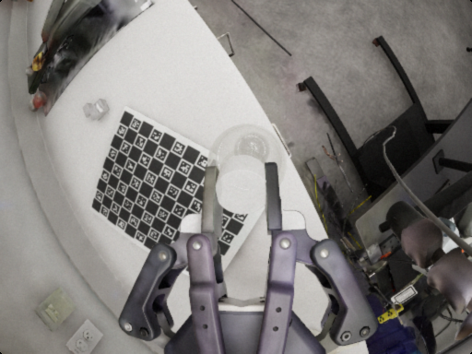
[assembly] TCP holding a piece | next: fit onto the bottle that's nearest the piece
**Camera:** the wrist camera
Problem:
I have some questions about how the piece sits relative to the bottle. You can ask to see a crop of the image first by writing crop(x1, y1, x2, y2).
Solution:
crop(210, 130, 310, 230)
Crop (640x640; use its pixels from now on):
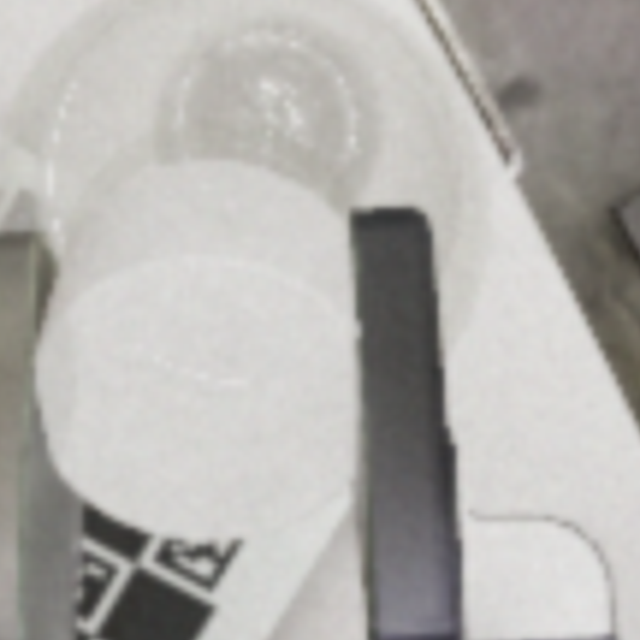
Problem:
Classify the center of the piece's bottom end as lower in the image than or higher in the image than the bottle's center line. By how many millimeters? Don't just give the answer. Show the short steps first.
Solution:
Leading end at (212, 303), bottle at (217, 277)
Gap along the axis ≈ 11.2 mm
Pushed straight on, it lands at (218, 281)
Its miss has a component of 4.6 px down in the image
Scale that way ≈ 9.59 px/mm
Offset = 4.6 / 9.59 = 0.5 mm
Answer: lower, 0.5 mm
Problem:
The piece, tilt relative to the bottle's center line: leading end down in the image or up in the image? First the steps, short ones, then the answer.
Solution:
Leading end at (212, 303)
10 mm back along its center line: (208, 361)
If it were straight, that would be at (205, 325)
The difference has a component of 37.7 px down in the image
At about 11.18 px/mm, that's 37.7 / 11.18 = 3.4 mm
Its back end leans asin(3.4 / 10) = 20° that way, so its leading end points up in the image
Answer: up
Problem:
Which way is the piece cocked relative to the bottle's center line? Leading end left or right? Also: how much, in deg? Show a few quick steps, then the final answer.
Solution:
Leading end at (212, 303)
10 mm back along its center line: (208, 361)
If it were straight, that would be at (205, 325)
The difference has a component of 2.7 px right
At about 11.45 px/mm, that's 2.7 / 11.45 = 0.2 mm
Its back end leans asin(0.2 / 10) = 1° that way, so its leading end points left
Answer: left, 1°
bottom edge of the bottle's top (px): (216, 432)
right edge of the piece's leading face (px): (369, 304)
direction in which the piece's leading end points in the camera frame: [0.07, -0.51, 0.86]
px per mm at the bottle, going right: 9.7
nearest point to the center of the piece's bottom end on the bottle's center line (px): (210, 298)
